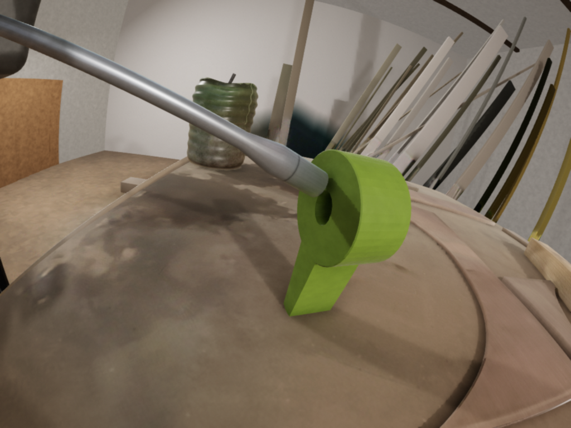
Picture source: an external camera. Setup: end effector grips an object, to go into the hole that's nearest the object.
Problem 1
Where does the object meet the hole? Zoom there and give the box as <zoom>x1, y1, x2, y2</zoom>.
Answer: <zoom>230, 130, 370, 270</zoom>
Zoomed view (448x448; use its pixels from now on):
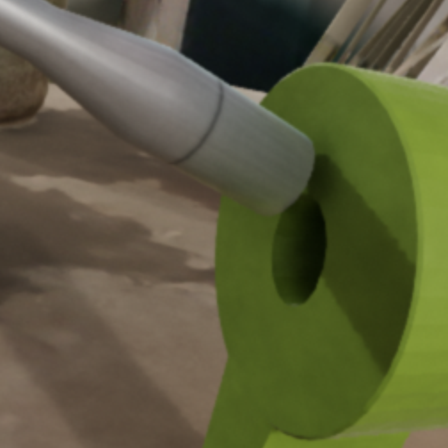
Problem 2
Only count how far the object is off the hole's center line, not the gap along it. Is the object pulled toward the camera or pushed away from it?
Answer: pulled
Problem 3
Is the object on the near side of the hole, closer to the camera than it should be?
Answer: Yes
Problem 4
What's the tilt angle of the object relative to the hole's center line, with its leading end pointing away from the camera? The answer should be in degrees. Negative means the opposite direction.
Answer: 12
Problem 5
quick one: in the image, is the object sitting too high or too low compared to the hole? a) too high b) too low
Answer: a
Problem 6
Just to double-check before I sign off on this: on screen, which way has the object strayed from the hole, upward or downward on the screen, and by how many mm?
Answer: Upward, 12.3 mm
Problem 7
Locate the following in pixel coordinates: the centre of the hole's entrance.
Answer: (297, 250)
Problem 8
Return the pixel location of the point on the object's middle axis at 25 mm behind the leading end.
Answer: (167, 111)
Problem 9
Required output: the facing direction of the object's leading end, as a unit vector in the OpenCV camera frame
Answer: [0.75, 0.31, 0.58]
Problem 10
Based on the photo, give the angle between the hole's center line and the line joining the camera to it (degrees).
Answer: 58
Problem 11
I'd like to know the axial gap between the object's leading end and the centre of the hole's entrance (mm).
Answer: 5.0
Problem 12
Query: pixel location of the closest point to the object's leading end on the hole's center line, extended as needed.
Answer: (272, 248)
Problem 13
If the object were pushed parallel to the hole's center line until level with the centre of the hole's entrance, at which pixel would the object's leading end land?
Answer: (308, 177)
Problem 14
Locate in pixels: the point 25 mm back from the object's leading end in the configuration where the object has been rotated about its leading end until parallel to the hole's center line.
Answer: (141, 161)
